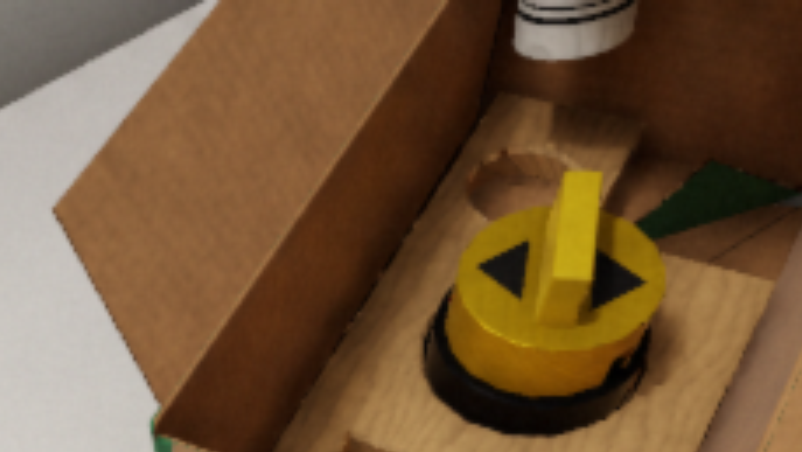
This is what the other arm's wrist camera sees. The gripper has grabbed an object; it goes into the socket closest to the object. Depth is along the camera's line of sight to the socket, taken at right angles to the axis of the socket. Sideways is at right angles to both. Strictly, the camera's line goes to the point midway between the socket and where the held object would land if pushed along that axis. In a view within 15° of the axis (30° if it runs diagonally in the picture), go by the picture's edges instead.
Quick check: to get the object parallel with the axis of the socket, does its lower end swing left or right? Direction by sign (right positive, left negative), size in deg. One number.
-9

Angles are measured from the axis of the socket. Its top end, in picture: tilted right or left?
left

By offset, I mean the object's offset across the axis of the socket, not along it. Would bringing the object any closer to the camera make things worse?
No

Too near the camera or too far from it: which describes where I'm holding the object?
Too far from it.

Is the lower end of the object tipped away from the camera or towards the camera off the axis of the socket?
Towards

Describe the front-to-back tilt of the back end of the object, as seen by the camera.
Leaning away from the camera

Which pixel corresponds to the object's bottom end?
[572, 36]

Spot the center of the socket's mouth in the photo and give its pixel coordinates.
[524, 186]

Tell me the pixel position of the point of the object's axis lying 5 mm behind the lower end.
[574, 18]

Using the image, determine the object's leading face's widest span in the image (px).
120

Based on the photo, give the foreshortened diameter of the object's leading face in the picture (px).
45

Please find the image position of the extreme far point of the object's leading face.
[580, 13]

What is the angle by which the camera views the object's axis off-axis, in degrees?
68

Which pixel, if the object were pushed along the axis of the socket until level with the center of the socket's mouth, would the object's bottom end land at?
[538, 149]

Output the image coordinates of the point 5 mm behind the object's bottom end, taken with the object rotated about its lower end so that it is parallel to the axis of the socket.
[576, 20]
